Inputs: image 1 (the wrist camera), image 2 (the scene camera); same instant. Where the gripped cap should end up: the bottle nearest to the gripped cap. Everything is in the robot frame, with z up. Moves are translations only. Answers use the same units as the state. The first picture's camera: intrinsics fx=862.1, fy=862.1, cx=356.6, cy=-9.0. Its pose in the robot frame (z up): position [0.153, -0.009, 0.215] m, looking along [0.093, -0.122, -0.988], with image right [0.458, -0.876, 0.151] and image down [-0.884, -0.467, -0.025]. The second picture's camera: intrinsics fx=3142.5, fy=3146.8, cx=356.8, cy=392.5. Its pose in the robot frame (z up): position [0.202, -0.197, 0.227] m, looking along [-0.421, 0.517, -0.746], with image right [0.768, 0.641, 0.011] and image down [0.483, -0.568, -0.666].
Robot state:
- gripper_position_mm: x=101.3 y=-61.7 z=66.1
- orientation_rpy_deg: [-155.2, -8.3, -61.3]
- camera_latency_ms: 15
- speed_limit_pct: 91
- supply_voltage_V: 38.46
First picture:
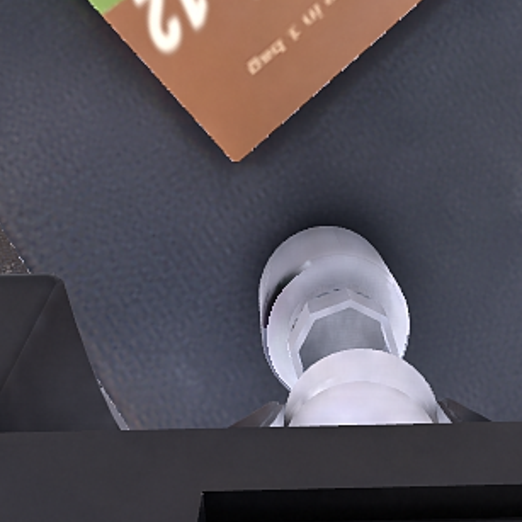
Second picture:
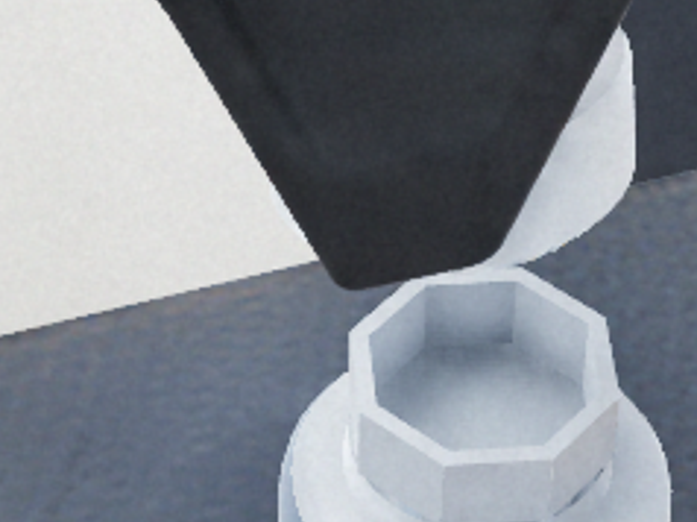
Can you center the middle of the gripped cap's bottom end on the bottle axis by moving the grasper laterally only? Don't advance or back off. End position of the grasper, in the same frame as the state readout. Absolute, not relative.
x=104.0 y=-60.2 z=66.1
